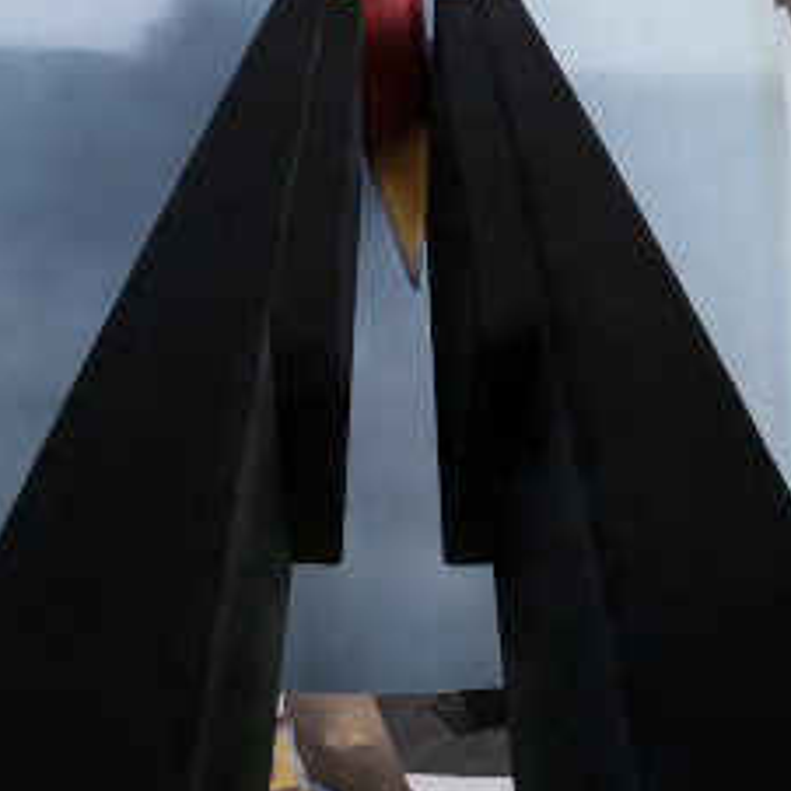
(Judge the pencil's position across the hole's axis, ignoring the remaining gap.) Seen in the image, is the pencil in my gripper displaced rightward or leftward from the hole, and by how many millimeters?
Rightward, 5.6 mm
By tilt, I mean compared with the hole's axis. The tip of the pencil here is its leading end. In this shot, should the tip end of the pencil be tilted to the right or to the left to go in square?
It should be tilted to the right.
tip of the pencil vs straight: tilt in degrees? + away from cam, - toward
+2°
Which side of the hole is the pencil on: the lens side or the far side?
the lens side
